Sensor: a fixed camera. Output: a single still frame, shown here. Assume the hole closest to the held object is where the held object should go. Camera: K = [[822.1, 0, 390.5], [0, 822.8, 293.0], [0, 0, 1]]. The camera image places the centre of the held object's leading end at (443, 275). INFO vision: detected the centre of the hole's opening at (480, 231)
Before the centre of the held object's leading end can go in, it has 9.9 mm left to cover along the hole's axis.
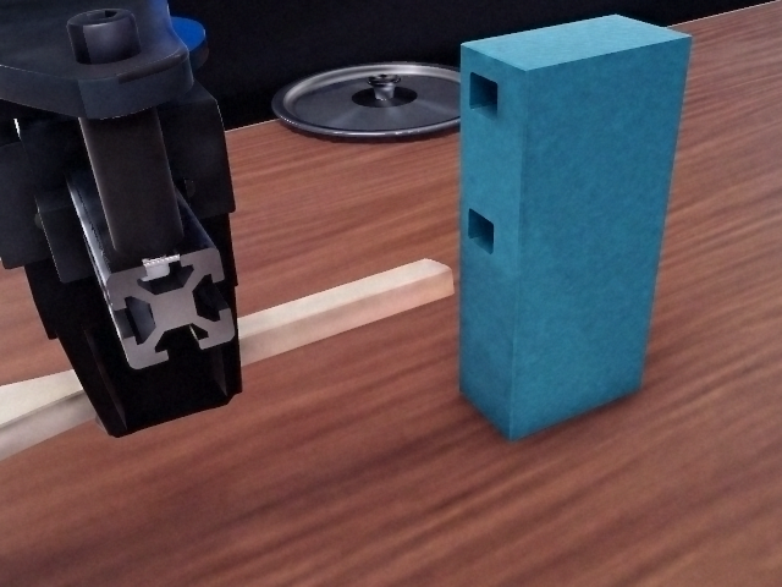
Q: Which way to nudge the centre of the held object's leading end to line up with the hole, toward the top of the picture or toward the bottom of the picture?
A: up

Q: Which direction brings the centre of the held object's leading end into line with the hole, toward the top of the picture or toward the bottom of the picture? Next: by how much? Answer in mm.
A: up, 6.0 mm
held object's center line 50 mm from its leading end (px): (186, 358)
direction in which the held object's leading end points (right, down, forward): [0.88, -0.28, 0.37]
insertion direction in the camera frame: [0.88, -0.27, 0.38]
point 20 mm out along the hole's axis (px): (388, 258)
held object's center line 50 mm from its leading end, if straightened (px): (185, 354)
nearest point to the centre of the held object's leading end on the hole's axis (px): (436, 244)
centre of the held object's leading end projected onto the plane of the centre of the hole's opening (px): (487, 261)
